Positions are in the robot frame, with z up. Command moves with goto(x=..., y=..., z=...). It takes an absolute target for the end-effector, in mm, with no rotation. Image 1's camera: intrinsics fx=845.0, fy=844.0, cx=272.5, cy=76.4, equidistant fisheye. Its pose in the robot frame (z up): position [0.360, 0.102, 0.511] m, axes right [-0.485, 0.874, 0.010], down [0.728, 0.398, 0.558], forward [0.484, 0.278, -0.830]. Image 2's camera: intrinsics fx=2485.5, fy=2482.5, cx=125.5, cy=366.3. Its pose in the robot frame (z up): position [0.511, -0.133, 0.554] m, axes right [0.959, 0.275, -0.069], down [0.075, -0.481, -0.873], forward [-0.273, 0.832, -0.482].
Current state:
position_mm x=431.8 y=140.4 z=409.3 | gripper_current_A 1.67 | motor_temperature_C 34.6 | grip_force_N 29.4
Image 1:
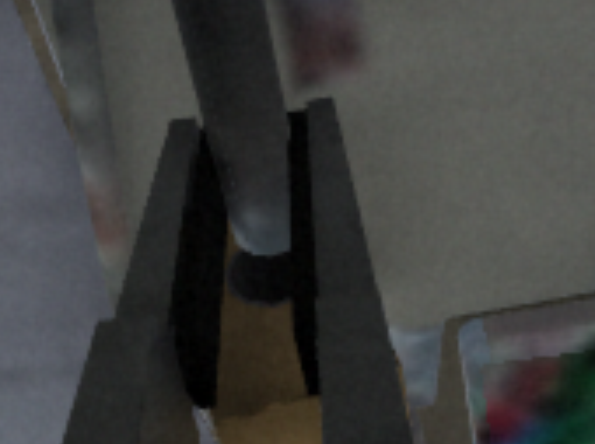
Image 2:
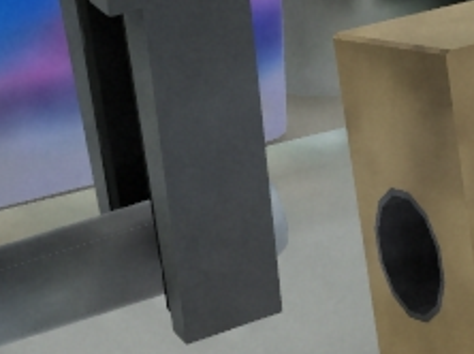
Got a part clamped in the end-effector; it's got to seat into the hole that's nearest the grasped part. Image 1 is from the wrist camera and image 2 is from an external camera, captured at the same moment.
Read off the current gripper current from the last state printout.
1.67 A
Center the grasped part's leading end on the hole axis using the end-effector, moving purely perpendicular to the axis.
goto(x=433.8, y=138.0, z=399.4)
